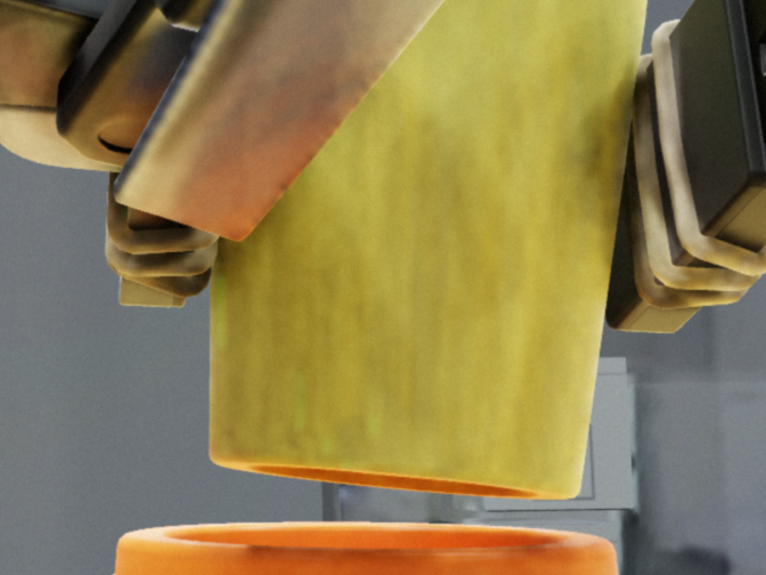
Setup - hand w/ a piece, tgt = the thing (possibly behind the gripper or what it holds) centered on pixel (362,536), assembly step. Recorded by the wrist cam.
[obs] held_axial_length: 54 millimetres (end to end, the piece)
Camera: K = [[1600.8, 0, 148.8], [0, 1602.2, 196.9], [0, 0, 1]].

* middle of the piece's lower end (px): [390, 482]
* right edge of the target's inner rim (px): [563, 536]
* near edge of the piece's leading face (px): [393, 473]
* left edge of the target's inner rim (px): [167, 535]
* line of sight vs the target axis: 86.5°
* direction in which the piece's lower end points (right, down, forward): [-0.10, 0.97, -0.20]
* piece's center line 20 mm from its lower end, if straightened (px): [385, 280]
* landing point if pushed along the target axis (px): [392, 539]
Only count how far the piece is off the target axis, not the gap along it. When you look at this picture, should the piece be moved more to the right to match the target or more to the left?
left
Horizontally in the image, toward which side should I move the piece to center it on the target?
The left.
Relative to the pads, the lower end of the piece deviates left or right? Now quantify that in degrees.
left, 3.4°
